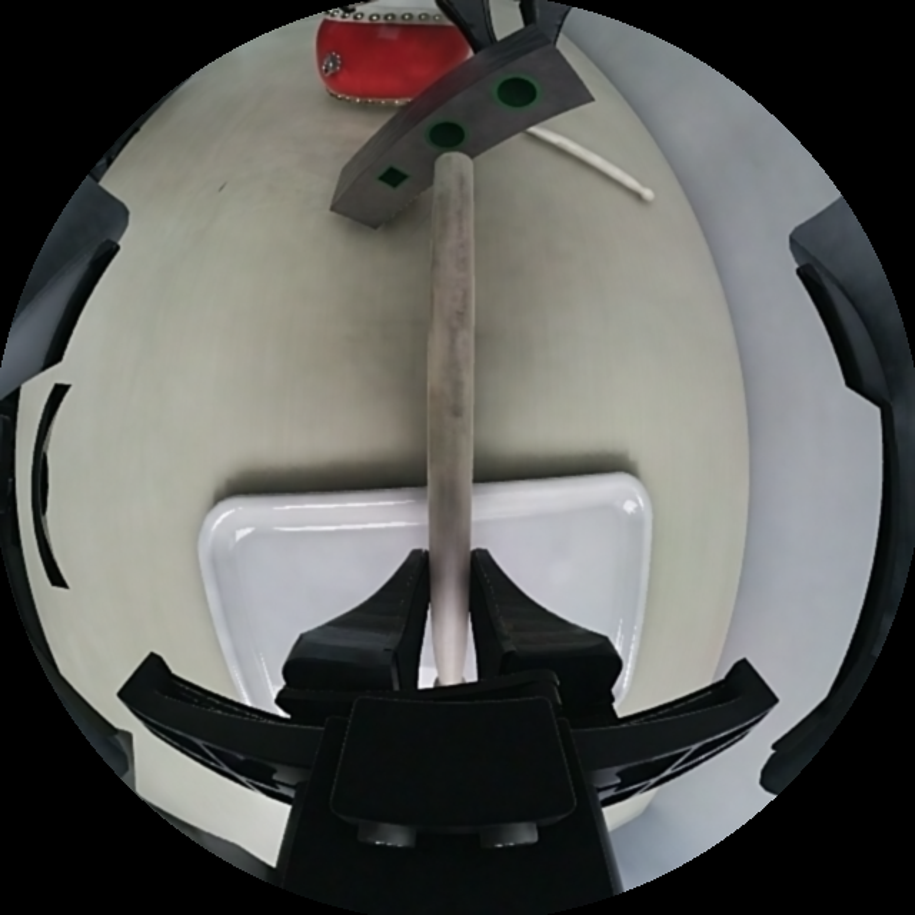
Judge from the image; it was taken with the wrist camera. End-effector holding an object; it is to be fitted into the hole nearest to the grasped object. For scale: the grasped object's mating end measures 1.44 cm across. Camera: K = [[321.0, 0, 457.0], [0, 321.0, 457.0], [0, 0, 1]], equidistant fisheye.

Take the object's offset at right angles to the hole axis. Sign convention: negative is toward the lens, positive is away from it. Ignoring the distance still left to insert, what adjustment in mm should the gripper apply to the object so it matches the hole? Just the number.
3
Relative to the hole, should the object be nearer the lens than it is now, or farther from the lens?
Farther
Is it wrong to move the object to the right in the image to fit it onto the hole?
Yes
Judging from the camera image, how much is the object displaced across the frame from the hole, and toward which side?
3 mm toward the right
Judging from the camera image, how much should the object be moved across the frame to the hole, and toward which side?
3 mm toward the left
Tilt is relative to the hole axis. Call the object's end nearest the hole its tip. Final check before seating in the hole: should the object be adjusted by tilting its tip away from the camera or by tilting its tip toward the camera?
It should be adjusted by tilting its tip 10° away from the camera.
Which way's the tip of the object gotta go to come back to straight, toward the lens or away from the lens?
Away
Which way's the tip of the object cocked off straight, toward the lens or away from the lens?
Toward
